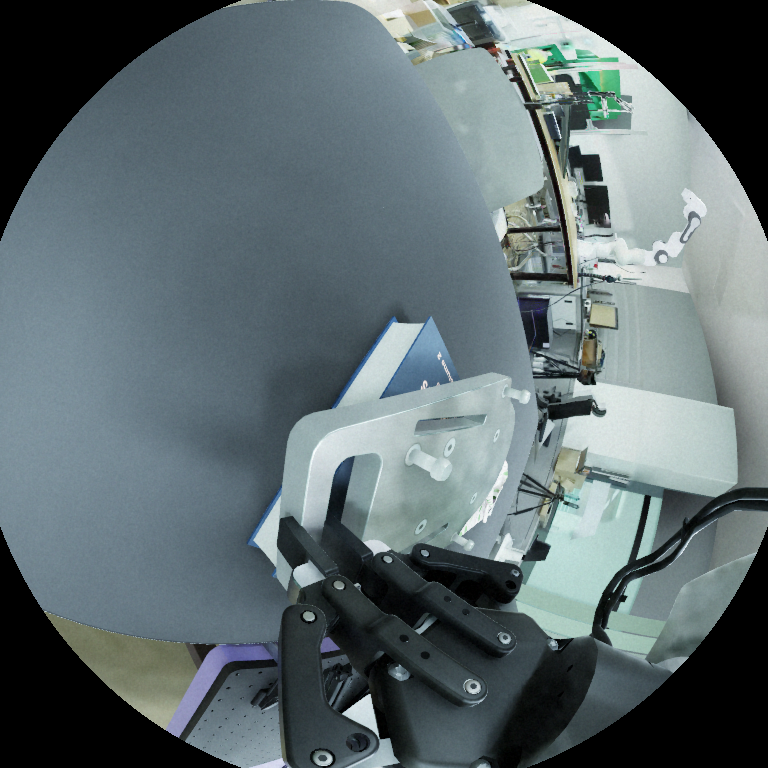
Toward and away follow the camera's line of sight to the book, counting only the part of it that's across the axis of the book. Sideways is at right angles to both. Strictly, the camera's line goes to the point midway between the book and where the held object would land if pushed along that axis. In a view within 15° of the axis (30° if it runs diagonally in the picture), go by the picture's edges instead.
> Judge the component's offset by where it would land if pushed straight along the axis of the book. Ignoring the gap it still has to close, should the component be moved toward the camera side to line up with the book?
No
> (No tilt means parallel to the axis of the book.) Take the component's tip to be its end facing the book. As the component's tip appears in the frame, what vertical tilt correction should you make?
Tip tilted down
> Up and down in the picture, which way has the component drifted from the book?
Up
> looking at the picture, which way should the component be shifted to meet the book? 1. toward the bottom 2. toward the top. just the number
1
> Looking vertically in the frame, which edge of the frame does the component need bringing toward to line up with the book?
The bottom edge
